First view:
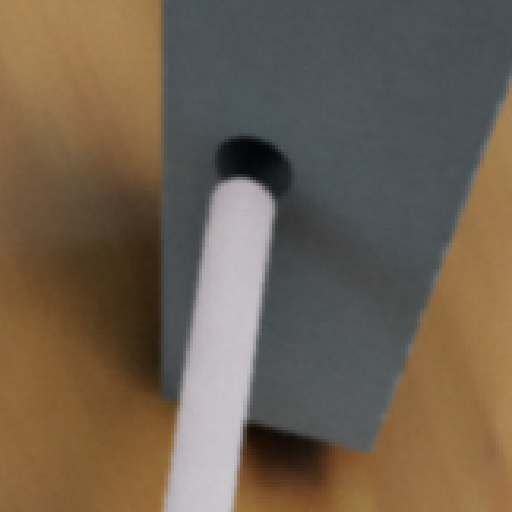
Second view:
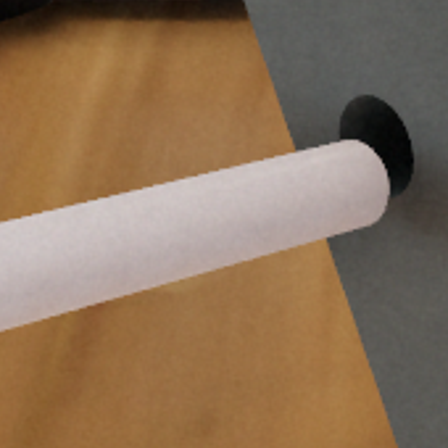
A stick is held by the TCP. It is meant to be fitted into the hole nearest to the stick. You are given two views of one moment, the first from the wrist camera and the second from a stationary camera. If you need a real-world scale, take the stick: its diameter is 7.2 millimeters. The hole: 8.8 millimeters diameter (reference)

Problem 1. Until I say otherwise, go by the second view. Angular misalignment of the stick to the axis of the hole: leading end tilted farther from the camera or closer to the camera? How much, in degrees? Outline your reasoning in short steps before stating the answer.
If it were straight, the stick would be seen about 51° from end-on
It's seen about 45° from end-on
Its back end leans 51 - 45 = 6° closer to the camera, so its leading end points farther from the camera
Final answer: Farther, 6°

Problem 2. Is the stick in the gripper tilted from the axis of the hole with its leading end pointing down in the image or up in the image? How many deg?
Down, 4°

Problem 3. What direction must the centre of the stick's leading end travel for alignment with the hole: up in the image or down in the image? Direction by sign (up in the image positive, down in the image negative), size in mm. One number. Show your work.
Leading end at (360, 182), hole at (375, 147)
Gap along the axis ≈ 2.3 mm
Pushed straight in, it lands at (380, 174)
Its miss has a component of 27.3 px down in the image
Scale that way ≈ 12.11 px/mm
Offset = 27.3 / 12.11 = 2.3 mm
Final answer: 2.3

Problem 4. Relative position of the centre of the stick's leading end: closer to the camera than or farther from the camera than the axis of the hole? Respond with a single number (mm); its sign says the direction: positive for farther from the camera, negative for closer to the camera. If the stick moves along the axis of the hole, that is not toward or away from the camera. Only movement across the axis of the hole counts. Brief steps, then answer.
The second view: leading end at (360, 182), hole at (375, 147)
The first view: leading end at (243, 201), hole at (254, 169)
Let g be the gap along the axis, d the offset away from the second view's camera, and s the offset downward in the second view
s ≈ 2.3 mm
In the second view it looks 2.1 mm out along the axis: 0.77 g + 0.64 d - 0.01 s = 2.1
In the first view it looks -0.2 mm across the axis (right is positive): -0.99 d + 0.14 s = -0.2
Solving: g = 2.3 mm, d = 0.5 mm
Final answer: 0.5
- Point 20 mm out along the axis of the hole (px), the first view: (210, 333)
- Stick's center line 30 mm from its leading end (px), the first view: (208, 442)
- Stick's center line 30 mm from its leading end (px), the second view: (70, 258)
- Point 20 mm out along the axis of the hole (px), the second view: (184, 216)
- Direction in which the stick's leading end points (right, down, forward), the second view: [0.73, -0.19, 0.66]
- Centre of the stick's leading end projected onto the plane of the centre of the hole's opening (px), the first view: (248, 182)

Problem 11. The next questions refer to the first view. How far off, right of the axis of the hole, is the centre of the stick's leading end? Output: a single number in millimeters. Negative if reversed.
-0.2
